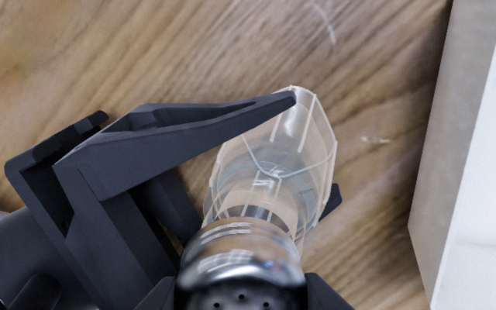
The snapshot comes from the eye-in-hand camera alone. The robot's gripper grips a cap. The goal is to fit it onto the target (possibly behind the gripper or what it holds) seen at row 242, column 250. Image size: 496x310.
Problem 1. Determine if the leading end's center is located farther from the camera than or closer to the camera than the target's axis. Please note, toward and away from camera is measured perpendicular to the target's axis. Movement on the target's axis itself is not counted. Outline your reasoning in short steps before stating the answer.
Leading end at (240, 267), target at (250, 242)
Gap along the axis ≈ 6.8 mm
Pushed straight on, it lands at (245, 253)
Its miss has a component of 11.8 px farther from the camera
Scale that way ≈ 2.83 px/mm
Offset = 11.8 / 2.83 = 4.2 mm
Answer: Farther
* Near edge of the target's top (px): (265, 199)
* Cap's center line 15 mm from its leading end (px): (241, 306)
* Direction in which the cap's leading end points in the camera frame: [-0.03, -0.40, 0.92]
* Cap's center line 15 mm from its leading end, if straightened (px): (228, 304)
